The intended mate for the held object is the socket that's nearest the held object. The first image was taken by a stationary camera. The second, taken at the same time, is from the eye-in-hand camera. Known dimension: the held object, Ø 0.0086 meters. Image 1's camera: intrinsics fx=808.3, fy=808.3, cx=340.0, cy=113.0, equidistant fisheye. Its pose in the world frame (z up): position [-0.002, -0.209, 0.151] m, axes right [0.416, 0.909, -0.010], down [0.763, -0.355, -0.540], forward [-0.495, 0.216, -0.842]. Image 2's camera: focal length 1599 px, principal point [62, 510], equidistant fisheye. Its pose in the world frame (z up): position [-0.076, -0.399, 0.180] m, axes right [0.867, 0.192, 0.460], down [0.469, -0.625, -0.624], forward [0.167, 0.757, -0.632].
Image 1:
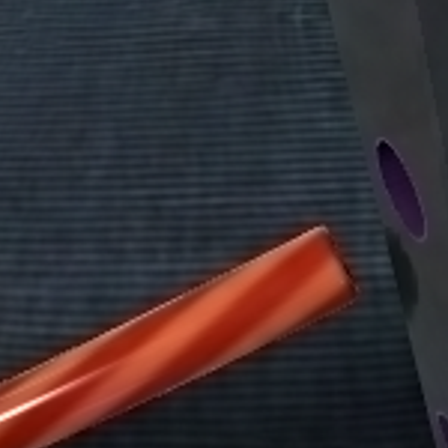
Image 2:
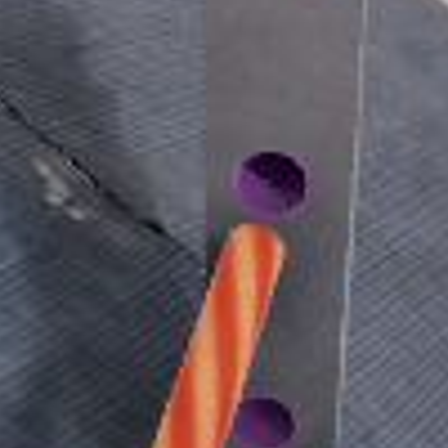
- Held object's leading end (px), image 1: [342, 260]
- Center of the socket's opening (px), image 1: [400, 190]
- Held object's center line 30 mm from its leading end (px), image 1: [98, 379]
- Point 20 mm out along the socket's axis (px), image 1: [213, 267]
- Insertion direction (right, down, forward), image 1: [0.91, -0.35, 0.22]
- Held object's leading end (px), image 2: [255, 245]
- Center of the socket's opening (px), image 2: [271, 183]
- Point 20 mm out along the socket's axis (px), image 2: [259, 250]
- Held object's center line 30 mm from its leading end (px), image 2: [208, 389]
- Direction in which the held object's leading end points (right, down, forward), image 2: [0.29, -0.74, 0.60]
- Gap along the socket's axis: 7.4 mm
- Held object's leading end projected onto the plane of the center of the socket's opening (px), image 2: [260, 221]
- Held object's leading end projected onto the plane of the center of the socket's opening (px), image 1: [405, 233]

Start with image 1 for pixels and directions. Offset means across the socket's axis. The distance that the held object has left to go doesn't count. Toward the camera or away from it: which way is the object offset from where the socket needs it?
Away

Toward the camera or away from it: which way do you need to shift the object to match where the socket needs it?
Toward

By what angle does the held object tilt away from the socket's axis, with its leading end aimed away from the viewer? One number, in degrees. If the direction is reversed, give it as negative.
-12

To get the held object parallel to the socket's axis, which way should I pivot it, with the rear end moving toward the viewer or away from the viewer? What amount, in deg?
Toward, 12°

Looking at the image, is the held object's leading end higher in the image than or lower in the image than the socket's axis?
Lower
